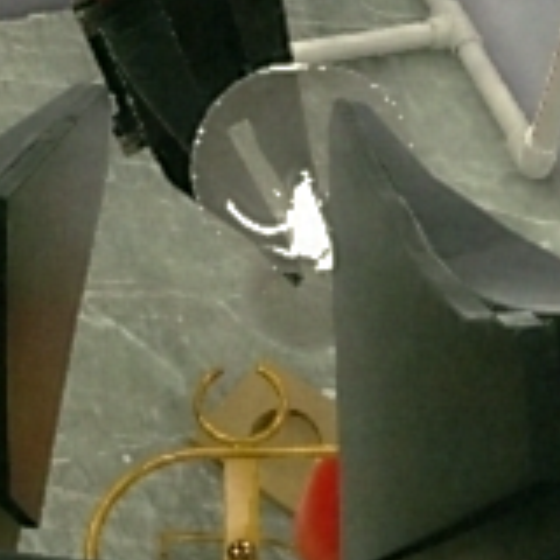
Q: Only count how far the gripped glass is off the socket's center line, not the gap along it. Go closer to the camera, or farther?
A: Farther.
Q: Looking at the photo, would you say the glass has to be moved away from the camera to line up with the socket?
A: Yes
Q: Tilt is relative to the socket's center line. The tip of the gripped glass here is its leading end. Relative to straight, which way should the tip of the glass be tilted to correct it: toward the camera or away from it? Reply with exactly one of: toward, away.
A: toward
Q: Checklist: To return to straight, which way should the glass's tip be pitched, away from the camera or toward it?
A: The tip should be pitched 19° toward the camera.
